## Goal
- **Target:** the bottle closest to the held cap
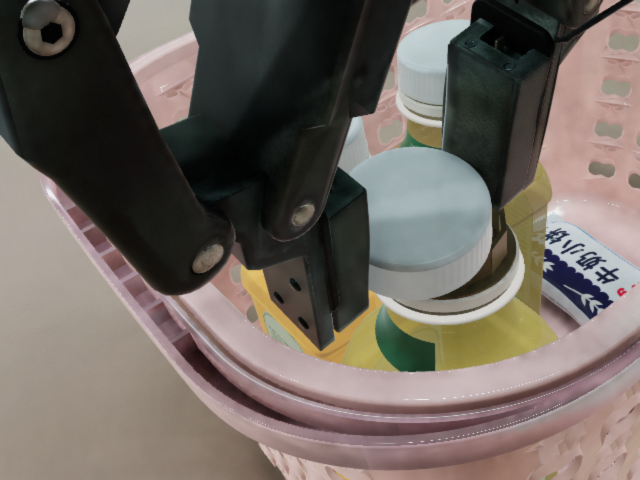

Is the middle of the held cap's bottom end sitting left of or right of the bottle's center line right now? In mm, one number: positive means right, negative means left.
-7.7

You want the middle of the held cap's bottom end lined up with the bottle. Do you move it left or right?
Right

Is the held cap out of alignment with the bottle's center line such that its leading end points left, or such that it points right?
Left

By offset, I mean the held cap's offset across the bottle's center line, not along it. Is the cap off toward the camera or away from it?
toward

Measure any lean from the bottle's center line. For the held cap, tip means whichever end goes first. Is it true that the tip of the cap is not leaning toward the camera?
Yes

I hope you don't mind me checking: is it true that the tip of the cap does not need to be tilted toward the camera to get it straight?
No
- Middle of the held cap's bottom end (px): x=412, y=234
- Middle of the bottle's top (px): x=441, y=222
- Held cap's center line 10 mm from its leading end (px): x=410, y=210
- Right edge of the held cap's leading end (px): x=491, y=229
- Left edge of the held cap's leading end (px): x=335, y=240
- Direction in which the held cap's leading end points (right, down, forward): [0.14, 0.59, 0.80]
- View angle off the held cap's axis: 37°
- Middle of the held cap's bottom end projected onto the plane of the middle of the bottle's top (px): x=413, y=247
